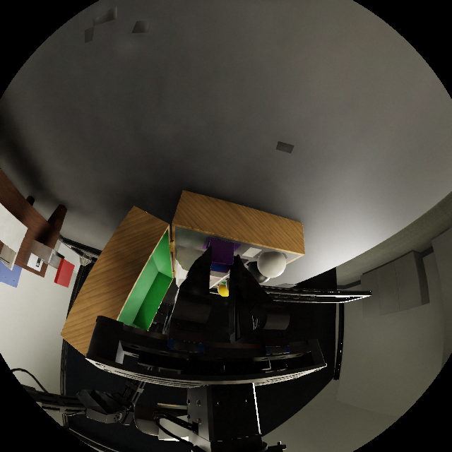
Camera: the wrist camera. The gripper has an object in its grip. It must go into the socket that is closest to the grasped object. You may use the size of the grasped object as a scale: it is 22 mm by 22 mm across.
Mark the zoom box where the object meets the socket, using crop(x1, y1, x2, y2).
crop(180, 200, 280, 300)
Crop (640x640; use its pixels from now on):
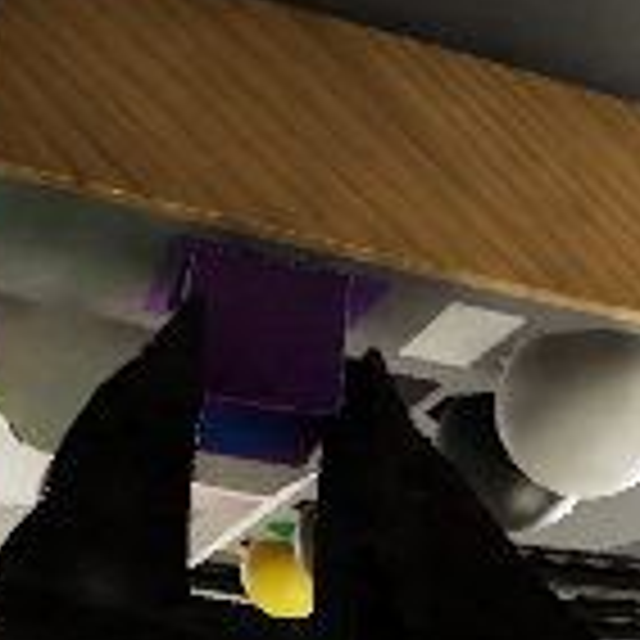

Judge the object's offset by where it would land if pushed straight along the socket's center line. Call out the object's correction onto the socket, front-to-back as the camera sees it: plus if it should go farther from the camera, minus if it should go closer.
+6.6 mm

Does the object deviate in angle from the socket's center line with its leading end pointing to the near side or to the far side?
Far side

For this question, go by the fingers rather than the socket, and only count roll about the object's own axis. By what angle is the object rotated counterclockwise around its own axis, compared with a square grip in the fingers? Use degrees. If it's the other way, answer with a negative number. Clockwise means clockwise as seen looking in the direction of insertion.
11

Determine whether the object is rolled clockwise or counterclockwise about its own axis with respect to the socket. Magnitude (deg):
Counterclockwise, 4°

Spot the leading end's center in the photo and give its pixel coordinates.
(259, 293)

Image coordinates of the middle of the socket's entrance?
(259, 298)

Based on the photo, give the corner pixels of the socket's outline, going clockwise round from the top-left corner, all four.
(193, 247), (365, 287), (315, 341), (163, 307)

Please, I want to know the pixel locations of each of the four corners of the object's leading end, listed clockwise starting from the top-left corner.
(195, 242), (352, 272), (316, 337), (175, 312)

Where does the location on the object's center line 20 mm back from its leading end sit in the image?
(244, 419)

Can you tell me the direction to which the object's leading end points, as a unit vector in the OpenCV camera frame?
[0.09, -0.82, 0.57]

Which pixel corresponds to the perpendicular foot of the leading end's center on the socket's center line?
(257, 310)
